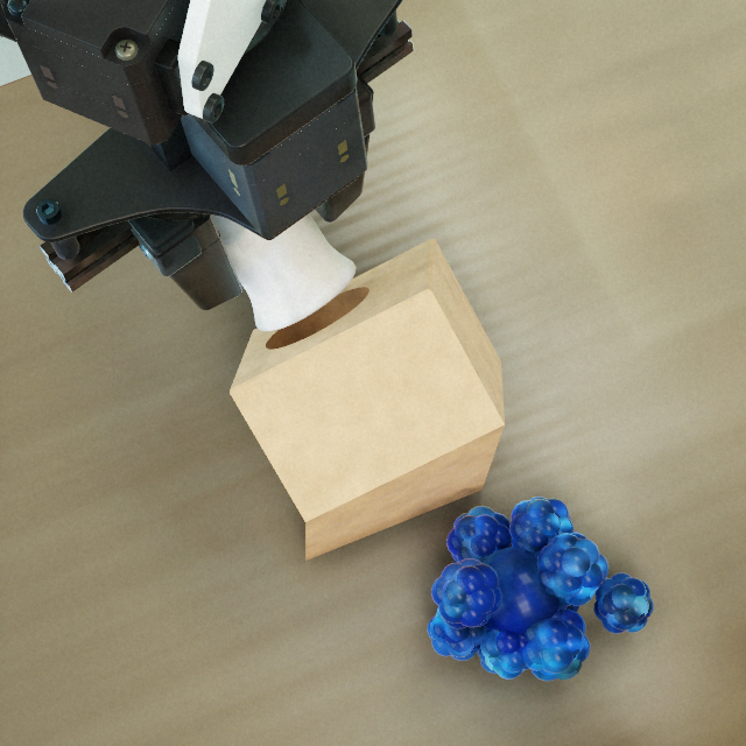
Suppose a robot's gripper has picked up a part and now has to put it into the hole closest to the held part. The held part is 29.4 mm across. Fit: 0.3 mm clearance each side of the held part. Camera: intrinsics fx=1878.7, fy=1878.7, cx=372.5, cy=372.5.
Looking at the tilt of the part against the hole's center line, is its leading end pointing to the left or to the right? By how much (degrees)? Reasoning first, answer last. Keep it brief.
Leading end at [307, 297]
10 mm back along its center line: [286, 265]
If it were straight, that would be at [288, 263]
The difference has a component of 2.3 px to the left
At about 3.97 px/mm, that's 2.3 / 3.97 = 0.6 mm
Its back end leans asin(0.6 / 10) = 3° that way, so its leading end points to the right
Answer: 3° right
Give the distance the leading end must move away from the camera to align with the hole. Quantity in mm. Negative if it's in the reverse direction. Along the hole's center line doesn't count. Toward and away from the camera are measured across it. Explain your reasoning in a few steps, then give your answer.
Leading end at [307, 297], hole at [317, 317]
Gap along the axis ≈ 5.4 mm
Pushed straight in, it lands at [317, 315]
Its miss has a component of 1.6 px further from the camera
Scale that way ≈ 0.8 px/mm
Offset = 1.6 / 0.8 = 2.0 mm
Answer: -2.0
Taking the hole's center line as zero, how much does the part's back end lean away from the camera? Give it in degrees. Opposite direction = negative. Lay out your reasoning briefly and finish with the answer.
Leading end at [307, 297]
10 mm back along its center line: [286, 265]
If it were straight, that would be at [288, 263]
The difference has a component of 0.6 px nearer to the camera
At about 0.69 px/mm, that's 0.6 / 0.69 = 0.9 mm
Its back end leans asin(0.9 / 10) = 5° that way, so its leading end points further from the camera
Answer: -5
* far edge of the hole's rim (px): [311, 307]
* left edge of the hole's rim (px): [265, 347]
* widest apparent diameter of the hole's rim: 119 px
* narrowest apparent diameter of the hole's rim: 24 px
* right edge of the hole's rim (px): [368, 288]
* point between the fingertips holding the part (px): [254, 217]
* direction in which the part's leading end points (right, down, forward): [0.51, 0.79, 0.33]
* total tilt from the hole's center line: 6°
